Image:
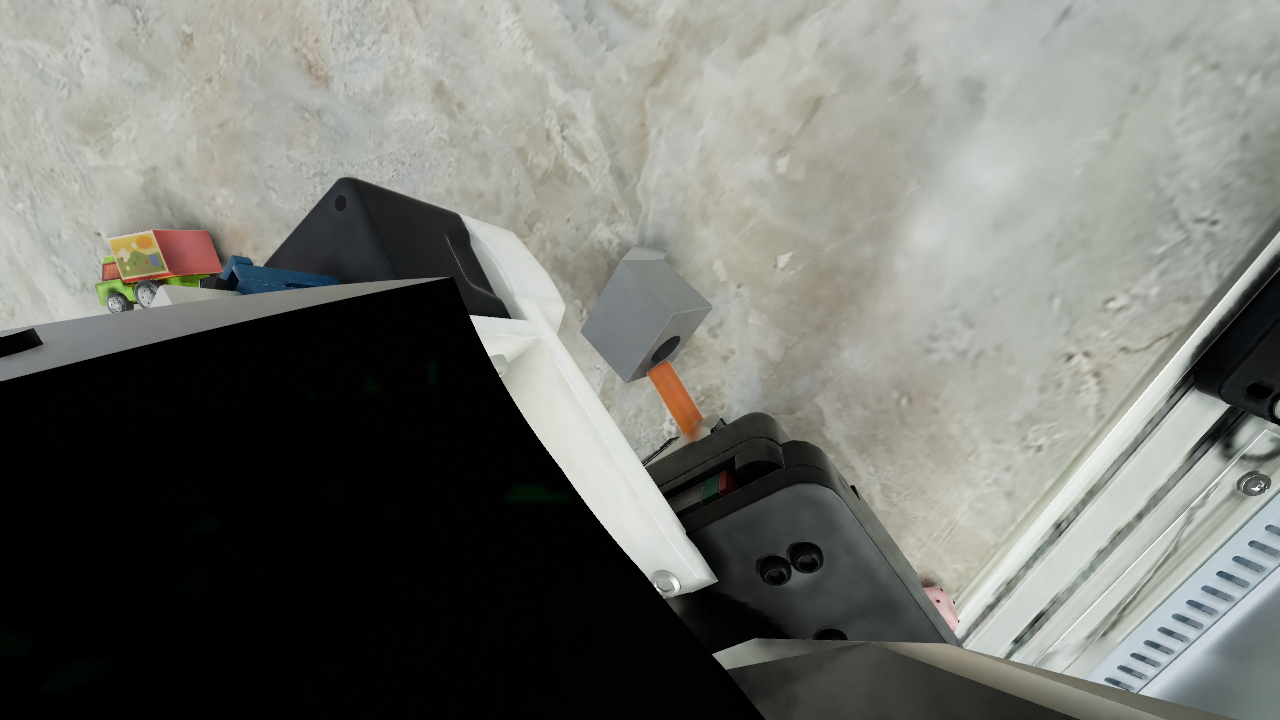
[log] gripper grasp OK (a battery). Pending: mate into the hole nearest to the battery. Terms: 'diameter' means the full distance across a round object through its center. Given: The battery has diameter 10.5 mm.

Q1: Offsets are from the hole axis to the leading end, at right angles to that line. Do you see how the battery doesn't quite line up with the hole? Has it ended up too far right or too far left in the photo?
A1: It's ended up too far left.

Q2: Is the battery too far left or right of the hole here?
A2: left

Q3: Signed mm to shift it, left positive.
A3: -6.9 mm

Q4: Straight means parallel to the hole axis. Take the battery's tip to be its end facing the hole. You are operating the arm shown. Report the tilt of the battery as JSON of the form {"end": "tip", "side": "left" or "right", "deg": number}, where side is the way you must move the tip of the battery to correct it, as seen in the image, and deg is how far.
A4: {"end": "tip", "side": "left", "deg": 12}

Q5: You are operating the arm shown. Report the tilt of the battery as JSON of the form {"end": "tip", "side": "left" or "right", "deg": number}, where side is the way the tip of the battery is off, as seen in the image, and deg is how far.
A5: {"end": "tip", "side": "right", "deg": 12}

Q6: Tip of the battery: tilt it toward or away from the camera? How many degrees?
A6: Away, 14°
